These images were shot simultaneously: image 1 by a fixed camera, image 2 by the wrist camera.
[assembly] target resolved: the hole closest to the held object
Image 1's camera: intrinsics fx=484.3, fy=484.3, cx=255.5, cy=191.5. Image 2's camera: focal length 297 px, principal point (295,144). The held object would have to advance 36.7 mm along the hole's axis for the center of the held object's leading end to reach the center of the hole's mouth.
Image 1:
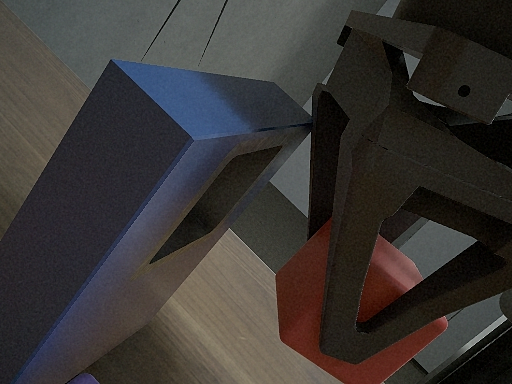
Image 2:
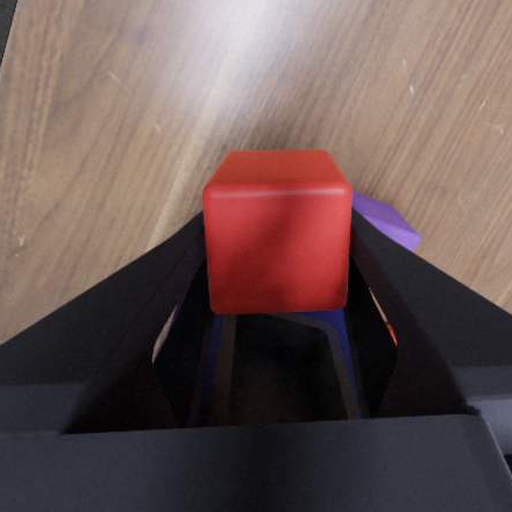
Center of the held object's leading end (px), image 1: (311,267)
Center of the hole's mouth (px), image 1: (220,200)
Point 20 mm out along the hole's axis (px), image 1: (264,243)
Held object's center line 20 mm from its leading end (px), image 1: (351,296)
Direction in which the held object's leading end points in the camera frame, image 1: [-0.77, -0.59, -0.25]
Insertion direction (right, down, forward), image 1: [-0.71, -0.68, 0.16]
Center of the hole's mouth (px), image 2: (288,366)
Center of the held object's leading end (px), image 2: (279,272)
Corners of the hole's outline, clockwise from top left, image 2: (237,305), (326,330), (355,448), (226,423)
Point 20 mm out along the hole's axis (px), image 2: (309,328)
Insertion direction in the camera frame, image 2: [-0.42, 0.89, 0.20]
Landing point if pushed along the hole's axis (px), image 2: (241,347)
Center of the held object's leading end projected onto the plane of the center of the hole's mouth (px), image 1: (239,197)

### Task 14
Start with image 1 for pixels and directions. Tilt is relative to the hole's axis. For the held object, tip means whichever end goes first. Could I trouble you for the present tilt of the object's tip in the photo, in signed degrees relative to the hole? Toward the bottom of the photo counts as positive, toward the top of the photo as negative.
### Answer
+8°

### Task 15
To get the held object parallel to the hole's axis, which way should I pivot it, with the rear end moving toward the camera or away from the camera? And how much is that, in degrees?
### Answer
Toward, 24°

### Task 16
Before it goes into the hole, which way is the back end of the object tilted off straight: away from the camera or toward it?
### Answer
The back end is tilted 24° away from the camera.

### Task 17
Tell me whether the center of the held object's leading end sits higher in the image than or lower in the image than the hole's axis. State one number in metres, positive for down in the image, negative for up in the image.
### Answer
-0.005

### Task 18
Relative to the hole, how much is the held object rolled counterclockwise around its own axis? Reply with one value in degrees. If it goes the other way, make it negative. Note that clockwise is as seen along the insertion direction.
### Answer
-4

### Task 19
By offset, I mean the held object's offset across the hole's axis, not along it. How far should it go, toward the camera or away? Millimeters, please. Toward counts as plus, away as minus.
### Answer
+20 mm

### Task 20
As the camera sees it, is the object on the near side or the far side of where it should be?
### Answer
the far side

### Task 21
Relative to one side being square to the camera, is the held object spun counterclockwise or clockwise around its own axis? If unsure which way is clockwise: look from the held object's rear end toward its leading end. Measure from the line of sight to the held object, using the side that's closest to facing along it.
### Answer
Counterclockwise
